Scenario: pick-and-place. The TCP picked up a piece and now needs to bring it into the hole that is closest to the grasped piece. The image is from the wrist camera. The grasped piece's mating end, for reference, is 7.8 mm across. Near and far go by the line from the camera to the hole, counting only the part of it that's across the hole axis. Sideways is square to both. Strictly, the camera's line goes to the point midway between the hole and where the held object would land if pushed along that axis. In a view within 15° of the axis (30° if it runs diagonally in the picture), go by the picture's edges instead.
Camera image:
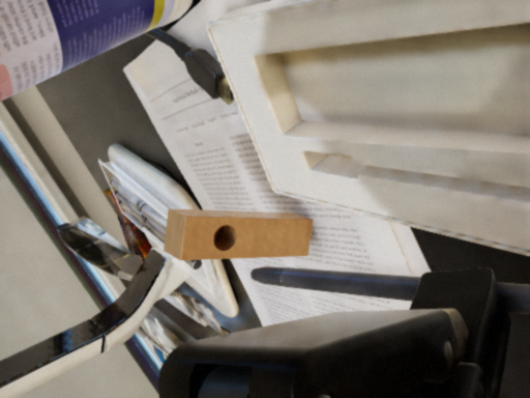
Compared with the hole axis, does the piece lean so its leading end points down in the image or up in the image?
down

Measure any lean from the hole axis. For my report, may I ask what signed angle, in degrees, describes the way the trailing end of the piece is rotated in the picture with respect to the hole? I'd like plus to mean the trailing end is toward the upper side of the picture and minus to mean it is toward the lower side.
+13.9°

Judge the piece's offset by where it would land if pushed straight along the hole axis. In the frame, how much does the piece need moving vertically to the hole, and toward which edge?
10 mm, toward the top edge

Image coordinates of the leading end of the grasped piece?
[253, 274]

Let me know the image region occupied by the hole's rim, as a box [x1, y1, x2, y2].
[213, 225, 236, 250]

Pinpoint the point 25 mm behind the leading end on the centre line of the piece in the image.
[292, 277]

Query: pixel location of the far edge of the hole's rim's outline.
[234, 242]

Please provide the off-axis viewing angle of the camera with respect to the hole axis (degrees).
34.8

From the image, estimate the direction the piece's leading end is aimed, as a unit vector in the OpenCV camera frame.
[-0.68, 0.05, 0.73]

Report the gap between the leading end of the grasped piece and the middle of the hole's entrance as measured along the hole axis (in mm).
30

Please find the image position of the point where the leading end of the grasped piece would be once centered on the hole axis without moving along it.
[259, 253]

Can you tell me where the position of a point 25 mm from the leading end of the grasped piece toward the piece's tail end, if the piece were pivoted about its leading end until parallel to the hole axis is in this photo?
[287, 291]

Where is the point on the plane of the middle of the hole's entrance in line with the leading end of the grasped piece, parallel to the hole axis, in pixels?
[219, 257]
